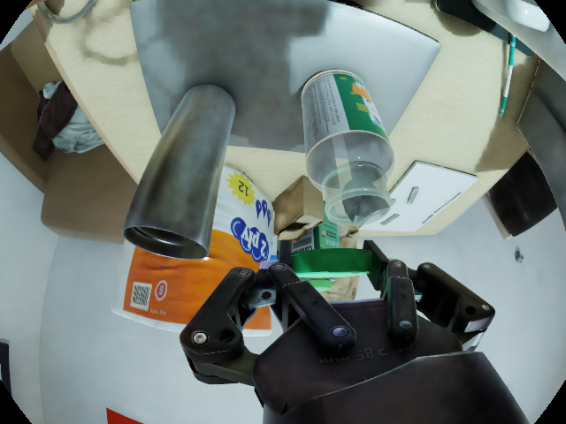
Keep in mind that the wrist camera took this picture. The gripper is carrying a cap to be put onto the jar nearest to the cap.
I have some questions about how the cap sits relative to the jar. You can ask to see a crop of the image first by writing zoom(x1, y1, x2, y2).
zoom(240, 100, 500, 360)
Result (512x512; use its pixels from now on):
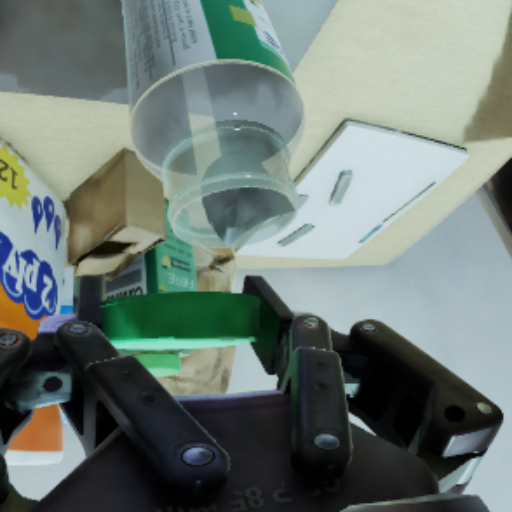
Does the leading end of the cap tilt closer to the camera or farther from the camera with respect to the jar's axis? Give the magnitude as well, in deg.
Closer, 9°
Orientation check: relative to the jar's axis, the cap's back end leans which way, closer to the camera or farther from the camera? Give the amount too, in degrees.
Farther, 9°
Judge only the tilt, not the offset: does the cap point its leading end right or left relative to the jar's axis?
Right
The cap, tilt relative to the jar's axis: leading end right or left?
Right
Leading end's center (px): (177, 306)
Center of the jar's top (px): (235, 221)
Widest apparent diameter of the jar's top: 128 px
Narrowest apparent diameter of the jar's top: 60 px
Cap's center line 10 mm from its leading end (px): (177, 334)
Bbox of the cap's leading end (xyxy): [94, 291, 259, 317]
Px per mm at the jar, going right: 2.5
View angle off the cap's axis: 82°
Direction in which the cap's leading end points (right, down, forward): [0.02, -0.94, 0.34]
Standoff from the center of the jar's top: 34 mm
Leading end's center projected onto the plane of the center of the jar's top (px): (171, 222)
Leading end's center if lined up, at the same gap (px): (246, 303)
